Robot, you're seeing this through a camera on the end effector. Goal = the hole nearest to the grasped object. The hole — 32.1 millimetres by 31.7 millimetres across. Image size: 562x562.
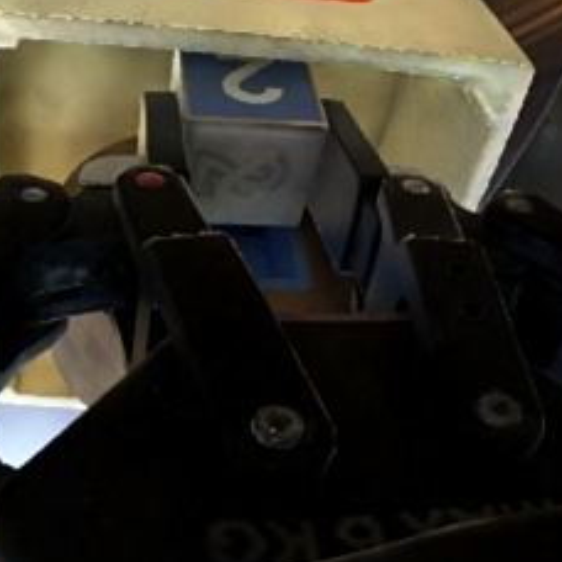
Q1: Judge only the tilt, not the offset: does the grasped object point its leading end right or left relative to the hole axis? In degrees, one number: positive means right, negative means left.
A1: 0
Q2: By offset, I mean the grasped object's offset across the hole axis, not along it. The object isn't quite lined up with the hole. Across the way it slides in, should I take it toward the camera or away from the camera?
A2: toward
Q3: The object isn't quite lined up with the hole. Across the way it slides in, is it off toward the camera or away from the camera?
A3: away
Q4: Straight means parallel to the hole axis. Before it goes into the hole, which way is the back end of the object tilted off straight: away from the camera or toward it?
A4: The back end is tilted 5° toward the camera.
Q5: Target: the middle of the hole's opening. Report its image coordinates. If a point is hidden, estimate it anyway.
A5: (217, 224)
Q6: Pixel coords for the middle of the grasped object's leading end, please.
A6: (228, 180)
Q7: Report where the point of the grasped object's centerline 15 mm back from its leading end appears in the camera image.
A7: (238, 131)
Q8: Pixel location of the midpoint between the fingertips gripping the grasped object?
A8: (237, 135)
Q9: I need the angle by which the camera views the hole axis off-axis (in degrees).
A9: 49°
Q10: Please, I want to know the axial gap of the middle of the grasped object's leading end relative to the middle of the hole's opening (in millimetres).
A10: 3 mm
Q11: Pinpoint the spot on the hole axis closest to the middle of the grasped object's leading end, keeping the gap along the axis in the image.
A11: (219, 215)
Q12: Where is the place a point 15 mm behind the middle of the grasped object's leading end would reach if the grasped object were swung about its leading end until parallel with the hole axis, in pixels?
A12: (240, 128)
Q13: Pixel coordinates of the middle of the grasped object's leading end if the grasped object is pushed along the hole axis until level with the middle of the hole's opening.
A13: (226, 189)
